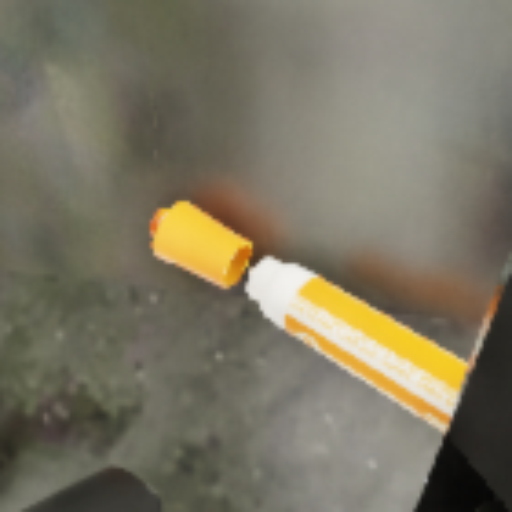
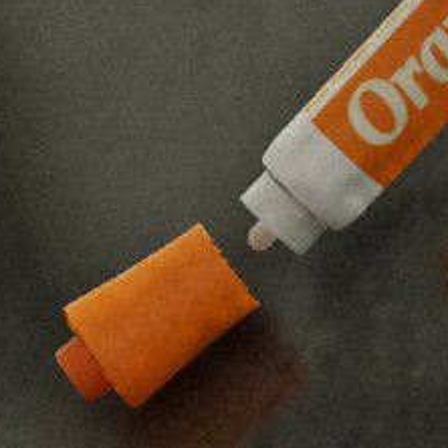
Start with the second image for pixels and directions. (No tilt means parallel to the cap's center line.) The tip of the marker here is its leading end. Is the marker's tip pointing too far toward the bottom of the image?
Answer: Yes
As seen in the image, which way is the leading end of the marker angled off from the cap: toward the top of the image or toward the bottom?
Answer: bottom
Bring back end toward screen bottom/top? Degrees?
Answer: Toward screen bottom, 11°
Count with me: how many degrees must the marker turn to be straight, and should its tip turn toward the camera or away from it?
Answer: 5 degrees, toward the camera.
